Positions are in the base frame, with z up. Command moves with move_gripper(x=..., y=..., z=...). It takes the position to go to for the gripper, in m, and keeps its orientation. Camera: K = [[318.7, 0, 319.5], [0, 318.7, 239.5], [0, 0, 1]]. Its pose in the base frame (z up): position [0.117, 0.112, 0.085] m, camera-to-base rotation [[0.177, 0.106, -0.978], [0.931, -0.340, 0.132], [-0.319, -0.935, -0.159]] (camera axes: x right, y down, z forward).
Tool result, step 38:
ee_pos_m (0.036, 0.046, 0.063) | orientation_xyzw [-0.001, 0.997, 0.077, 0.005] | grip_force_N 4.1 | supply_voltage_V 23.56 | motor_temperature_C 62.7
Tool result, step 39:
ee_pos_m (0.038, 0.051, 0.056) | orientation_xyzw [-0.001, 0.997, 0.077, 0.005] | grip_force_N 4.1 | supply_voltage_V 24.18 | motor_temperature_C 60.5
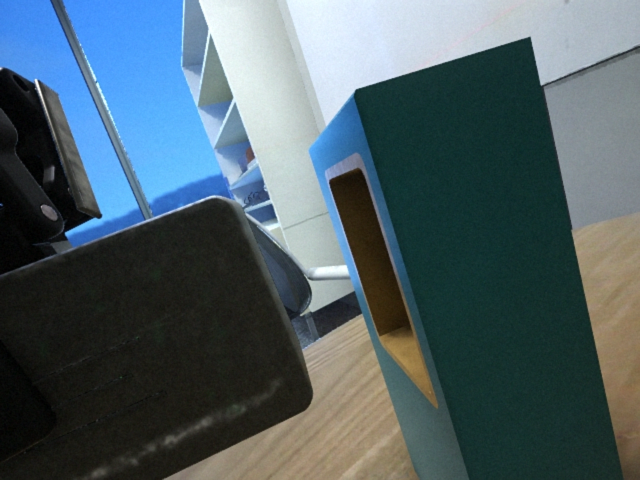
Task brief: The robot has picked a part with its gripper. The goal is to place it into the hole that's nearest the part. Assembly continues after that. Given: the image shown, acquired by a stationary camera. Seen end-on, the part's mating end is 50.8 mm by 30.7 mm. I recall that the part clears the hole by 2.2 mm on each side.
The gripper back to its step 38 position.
move_gripper(x=0.036, y=0.046, z=0.063)
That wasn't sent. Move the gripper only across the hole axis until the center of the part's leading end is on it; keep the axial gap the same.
move_gripper(x=0.037, y=0.051, z=0.050)
